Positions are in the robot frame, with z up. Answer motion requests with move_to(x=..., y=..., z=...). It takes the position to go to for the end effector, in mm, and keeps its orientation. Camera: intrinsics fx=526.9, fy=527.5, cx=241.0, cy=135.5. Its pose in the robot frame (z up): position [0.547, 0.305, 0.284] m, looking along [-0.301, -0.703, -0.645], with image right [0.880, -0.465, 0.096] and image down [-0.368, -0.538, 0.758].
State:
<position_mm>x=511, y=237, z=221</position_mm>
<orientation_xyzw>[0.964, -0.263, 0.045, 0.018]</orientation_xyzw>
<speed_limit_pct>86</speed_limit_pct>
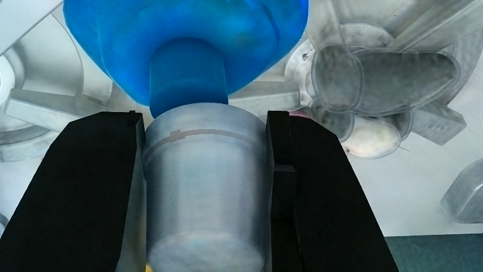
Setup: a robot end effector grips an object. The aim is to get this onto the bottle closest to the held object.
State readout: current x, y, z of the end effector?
x=511, y=237, z=221

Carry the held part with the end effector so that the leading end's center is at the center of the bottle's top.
move_to(x=509, y=240, z=213)
